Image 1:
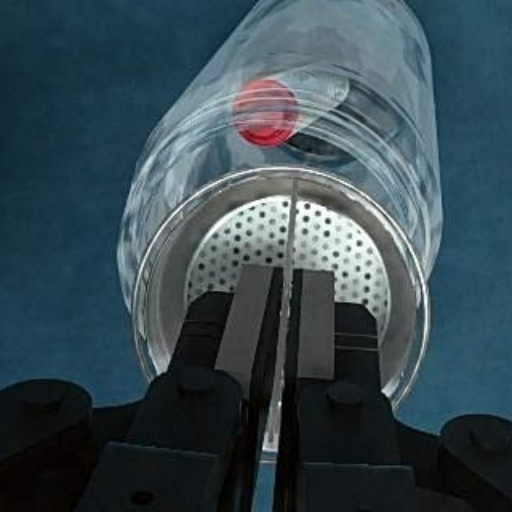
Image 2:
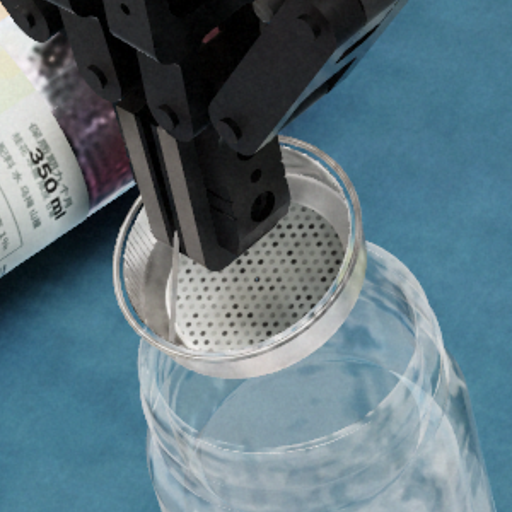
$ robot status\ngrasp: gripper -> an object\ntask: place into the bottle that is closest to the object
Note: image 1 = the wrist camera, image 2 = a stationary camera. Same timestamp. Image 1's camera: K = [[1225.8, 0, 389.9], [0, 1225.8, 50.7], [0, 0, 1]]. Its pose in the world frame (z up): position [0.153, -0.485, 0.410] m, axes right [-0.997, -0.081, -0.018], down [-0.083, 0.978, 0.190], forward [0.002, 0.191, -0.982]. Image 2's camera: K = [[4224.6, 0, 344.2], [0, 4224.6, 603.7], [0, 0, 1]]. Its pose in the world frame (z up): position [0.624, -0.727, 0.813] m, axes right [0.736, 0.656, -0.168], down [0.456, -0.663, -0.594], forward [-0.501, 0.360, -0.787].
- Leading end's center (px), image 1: (287, 300)
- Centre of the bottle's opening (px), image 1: (270, 264)
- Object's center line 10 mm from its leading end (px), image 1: (281, 310)
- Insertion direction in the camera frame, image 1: [0.02, -0.19, 0.98]
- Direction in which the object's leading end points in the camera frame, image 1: [0.01, 0.03, 1.00]
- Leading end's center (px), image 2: (257, 280)
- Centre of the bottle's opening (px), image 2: (283, 340)
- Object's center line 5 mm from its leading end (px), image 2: (249, 268)
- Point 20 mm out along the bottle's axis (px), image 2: (264, 273)
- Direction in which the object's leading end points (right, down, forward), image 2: [0.30, 0.43, 0.85]
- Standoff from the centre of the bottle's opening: 14 mm
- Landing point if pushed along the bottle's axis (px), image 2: (270, 325)
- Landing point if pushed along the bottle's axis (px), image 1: (294, 272)
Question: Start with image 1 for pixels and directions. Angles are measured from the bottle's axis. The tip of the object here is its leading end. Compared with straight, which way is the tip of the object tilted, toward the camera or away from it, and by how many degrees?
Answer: Away from the camera, 12°
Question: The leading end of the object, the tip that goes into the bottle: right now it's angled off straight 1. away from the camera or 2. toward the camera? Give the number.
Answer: 1
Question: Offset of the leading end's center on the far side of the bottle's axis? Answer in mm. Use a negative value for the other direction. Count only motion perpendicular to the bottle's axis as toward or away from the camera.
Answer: 0
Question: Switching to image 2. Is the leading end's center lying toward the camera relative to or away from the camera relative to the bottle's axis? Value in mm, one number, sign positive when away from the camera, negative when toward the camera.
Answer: 5
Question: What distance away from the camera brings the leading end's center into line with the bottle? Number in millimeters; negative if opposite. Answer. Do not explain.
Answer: -5
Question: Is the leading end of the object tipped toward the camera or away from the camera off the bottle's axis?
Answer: Away
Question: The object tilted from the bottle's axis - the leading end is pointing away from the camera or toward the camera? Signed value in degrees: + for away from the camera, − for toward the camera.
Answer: 8
